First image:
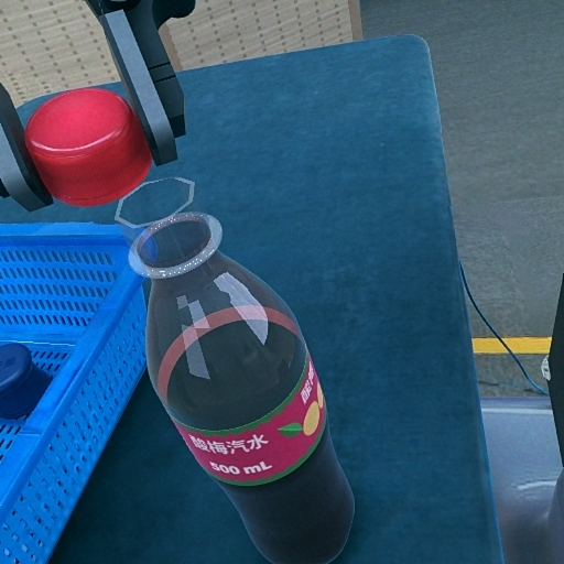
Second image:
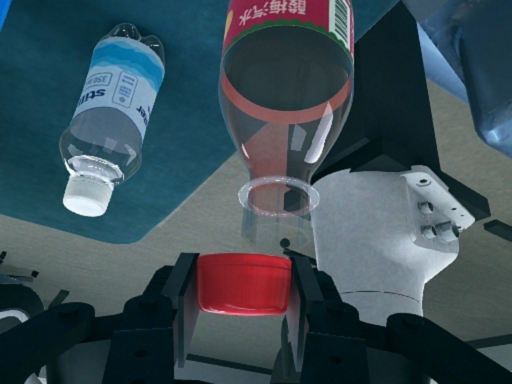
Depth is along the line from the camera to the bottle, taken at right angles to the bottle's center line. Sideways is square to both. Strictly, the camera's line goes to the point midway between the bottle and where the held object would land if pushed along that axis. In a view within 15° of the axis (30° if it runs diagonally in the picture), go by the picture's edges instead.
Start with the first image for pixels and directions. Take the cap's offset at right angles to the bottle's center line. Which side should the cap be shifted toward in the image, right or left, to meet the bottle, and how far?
Right, 10 mm

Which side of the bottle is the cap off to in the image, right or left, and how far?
Left, 10 mm

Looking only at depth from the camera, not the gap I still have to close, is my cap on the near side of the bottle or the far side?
It's on the far side.

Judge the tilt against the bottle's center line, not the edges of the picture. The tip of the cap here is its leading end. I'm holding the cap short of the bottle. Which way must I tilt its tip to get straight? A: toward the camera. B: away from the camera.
A

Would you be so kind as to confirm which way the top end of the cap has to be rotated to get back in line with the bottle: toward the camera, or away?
Away

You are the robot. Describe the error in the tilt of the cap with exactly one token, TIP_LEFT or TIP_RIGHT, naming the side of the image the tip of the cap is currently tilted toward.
TIP_LEFT
